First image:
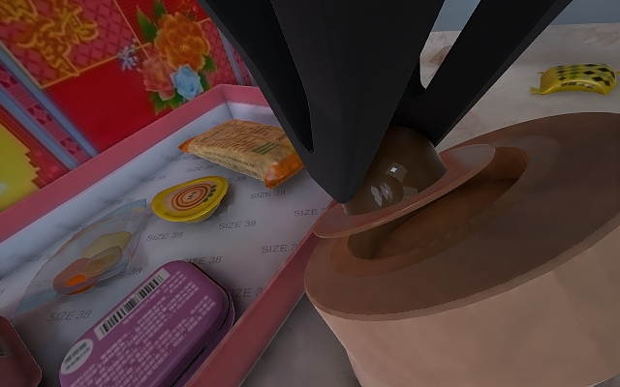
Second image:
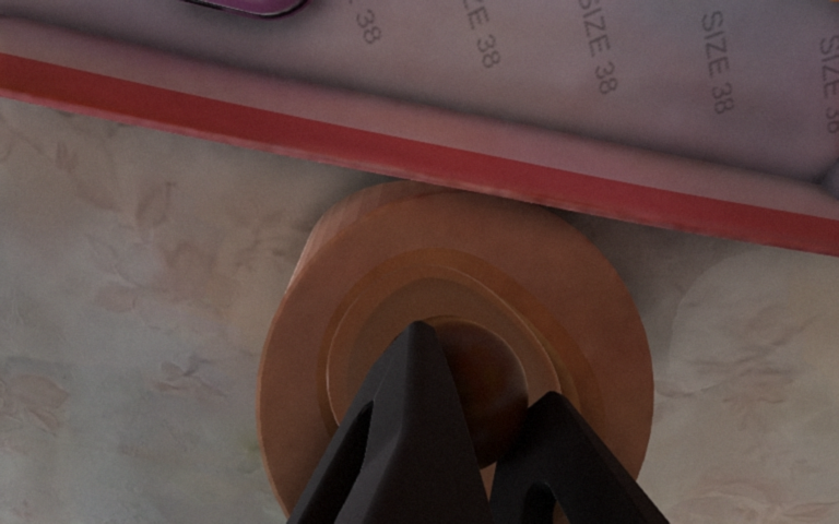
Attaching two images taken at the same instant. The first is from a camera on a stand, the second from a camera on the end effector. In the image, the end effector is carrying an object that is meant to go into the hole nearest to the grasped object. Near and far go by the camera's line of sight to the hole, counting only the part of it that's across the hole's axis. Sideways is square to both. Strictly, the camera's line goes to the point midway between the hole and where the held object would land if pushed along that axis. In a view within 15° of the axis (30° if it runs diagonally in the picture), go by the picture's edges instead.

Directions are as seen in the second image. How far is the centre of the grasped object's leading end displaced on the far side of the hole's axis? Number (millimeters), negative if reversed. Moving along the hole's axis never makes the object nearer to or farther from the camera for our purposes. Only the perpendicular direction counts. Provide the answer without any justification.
-6.5
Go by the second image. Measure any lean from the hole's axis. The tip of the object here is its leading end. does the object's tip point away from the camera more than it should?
no
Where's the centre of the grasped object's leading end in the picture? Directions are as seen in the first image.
(396, 190)
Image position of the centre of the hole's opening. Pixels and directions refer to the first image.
(425, 199)
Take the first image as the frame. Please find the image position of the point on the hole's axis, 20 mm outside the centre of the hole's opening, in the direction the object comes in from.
(388, 139)
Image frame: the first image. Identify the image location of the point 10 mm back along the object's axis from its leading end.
(380, 157)
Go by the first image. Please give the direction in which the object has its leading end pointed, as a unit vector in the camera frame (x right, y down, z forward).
[0.46, 0.88, 0.11]
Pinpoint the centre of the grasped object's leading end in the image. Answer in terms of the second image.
(453, 386)
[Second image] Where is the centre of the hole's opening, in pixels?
(471, 394)
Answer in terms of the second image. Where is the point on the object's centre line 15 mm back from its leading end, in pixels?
(487, 406)
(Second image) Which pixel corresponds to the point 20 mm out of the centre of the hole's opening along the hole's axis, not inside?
(507, 412)
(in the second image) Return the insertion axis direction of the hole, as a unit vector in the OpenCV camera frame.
[-0.22, 0.07, 0.97]
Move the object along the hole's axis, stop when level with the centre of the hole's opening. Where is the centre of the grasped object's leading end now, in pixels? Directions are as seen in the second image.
(442, 381)
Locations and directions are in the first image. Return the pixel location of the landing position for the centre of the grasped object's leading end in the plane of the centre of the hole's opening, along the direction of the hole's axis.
(410, 213)
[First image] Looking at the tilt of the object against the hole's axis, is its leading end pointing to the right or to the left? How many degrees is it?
Left, 6°
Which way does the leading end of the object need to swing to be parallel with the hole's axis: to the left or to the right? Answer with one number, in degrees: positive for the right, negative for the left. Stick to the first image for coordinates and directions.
6
